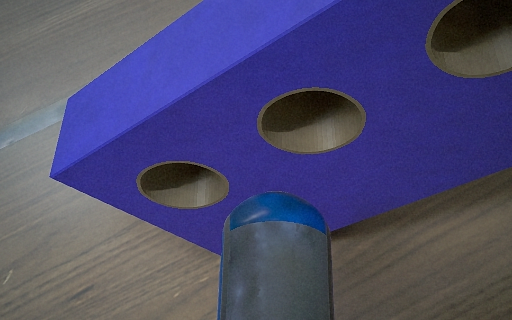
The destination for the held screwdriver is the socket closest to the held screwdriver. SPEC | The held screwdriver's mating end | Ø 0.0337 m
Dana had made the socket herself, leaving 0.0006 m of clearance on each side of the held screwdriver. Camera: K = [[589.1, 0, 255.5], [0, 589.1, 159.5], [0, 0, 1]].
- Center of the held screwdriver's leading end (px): (275, 200)
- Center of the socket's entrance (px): (311, 123)
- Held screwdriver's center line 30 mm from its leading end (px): (275, 289)
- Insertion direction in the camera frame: [0.01, -0.83, 0.55]
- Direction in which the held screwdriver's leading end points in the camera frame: [0.02, -0.83, 0.55]
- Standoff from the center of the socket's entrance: 31 mm
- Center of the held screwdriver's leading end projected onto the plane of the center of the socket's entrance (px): (274, 123)
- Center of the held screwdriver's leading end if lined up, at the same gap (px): (315, 200)

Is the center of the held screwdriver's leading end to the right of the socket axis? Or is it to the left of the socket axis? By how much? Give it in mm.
Left, 13 mm

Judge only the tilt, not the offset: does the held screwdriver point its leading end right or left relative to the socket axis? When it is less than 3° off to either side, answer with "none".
none
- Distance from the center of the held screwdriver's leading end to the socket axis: 13 mm
